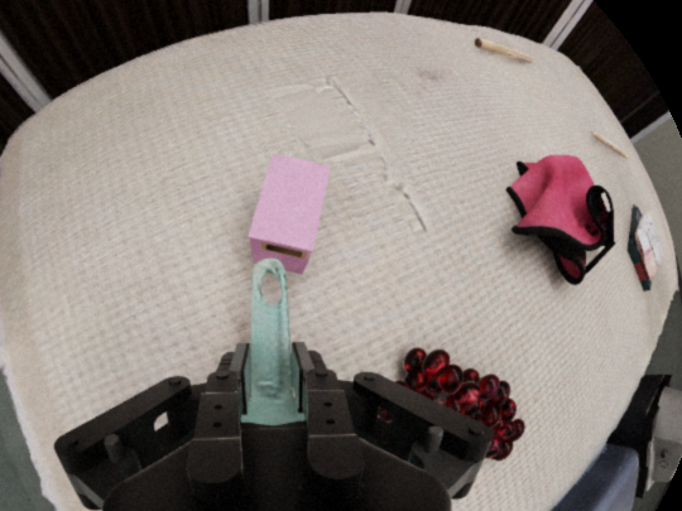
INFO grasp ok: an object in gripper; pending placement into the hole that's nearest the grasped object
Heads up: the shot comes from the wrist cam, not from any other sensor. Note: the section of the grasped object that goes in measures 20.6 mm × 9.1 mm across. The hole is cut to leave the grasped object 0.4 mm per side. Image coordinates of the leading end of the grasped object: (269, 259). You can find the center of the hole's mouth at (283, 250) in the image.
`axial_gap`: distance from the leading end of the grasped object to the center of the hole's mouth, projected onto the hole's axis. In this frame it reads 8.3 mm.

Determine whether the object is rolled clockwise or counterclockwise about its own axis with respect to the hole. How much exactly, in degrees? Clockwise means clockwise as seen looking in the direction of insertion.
0°
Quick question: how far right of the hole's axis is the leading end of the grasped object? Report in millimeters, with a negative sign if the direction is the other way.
-7
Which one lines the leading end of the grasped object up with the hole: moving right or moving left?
right
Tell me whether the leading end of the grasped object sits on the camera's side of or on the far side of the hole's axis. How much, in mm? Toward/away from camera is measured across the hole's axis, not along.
Unclear from this view: somewhere between 5 mm to the camera's side and 5 mm to the far side. I'd look again from closer, or from another side.
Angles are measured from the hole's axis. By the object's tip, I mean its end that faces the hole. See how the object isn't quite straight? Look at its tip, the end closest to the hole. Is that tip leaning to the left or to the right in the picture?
Left
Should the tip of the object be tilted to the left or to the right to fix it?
The tip should be tilted to the right.
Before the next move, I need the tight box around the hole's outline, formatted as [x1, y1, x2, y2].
[265, 243, 302, 257]
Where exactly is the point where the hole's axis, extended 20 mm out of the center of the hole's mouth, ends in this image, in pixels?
(275, 283)
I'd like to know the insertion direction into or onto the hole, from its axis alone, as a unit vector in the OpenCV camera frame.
[0.22, -0.96, 0.17]
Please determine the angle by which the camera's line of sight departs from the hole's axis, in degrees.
71°
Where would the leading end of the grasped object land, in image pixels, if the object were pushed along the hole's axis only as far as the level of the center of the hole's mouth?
(272, 246)
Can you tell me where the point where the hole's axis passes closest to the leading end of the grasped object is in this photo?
(280, 264)
